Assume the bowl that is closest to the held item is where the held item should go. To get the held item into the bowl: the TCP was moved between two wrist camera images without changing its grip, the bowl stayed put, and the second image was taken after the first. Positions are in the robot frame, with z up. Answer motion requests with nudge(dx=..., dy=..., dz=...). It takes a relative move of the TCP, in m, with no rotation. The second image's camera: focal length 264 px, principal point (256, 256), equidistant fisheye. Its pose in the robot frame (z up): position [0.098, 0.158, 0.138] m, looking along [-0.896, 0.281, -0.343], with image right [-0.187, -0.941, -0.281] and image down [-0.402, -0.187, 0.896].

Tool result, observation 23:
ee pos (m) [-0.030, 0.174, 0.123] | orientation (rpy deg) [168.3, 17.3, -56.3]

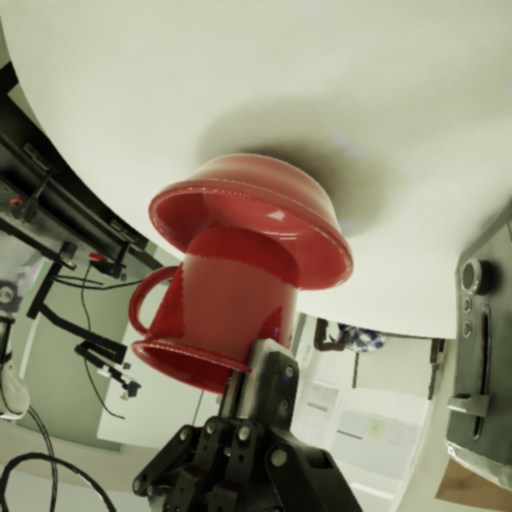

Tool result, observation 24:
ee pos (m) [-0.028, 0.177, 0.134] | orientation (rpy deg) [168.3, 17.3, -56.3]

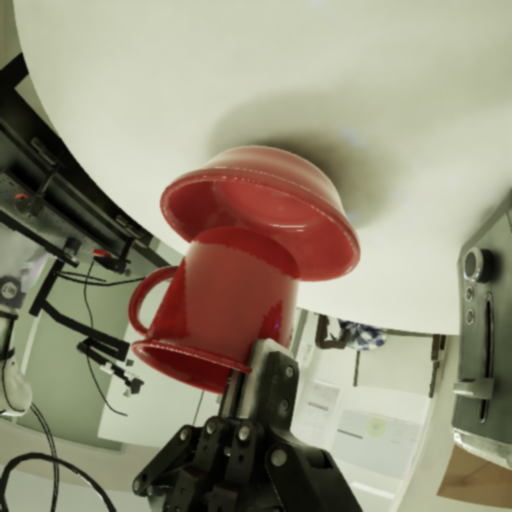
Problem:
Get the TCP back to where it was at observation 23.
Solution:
nudge(dx=-0.002, dy=-0.003, dz=-0.011)
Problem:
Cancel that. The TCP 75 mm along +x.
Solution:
nudge(dx=0.075, dy=0.000, dz=0.000)
